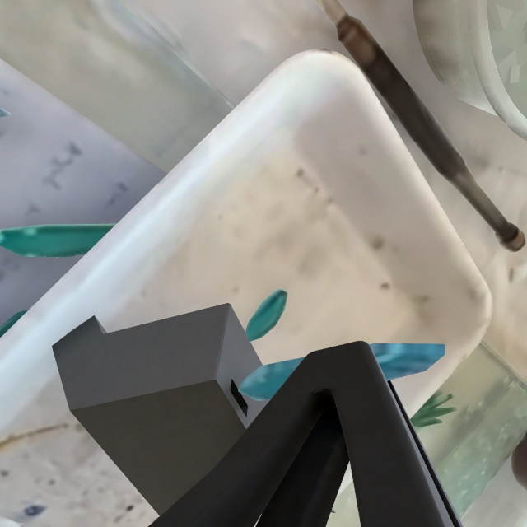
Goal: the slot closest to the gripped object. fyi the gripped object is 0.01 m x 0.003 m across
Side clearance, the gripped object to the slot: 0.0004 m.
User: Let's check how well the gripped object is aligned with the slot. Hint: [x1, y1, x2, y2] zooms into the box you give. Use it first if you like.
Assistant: [210, 350, 310, 450]
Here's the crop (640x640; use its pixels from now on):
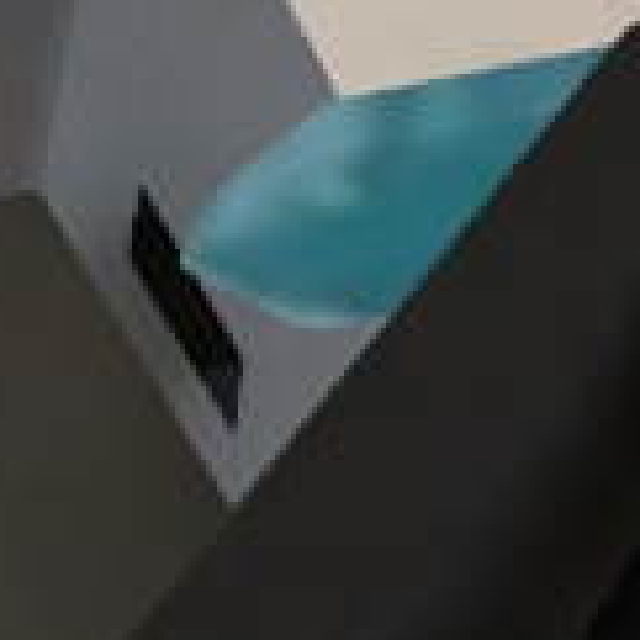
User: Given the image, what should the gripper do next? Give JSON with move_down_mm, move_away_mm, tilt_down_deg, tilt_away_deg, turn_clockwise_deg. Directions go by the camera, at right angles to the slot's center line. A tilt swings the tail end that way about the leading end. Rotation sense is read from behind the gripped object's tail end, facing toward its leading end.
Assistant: {"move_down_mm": 2.2, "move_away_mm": 2.3, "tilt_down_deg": -1, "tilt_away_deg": 13, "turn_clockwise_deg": -1}
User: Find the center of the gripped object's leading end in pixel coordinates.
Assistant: (199, 249)
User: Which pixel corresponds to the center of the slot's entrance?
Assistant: (187, 310)
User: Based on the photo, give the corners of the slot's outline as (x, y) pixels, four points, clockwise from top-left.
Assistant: (139, 180), (244, 359), (234, 437), (127, 257)
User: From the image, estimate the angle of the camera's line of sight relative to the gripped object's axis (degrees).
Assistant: 56
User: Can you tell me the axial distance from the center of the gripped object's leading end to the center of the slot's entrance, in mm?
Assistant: 2
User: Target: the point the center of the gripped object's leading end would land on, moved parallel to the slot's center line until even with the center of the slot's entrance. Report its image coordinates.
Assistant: (156, 258)
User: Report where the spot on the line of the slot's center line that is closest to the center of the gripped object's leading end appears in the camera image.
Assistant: (230, 301)
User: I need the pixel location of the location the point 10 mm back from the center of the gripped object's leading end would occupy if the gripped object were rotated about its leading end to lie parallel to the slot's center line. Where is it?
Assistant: (443, 199)
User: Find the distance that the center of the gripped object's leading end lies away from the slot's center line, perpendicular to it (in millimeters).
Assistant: 3
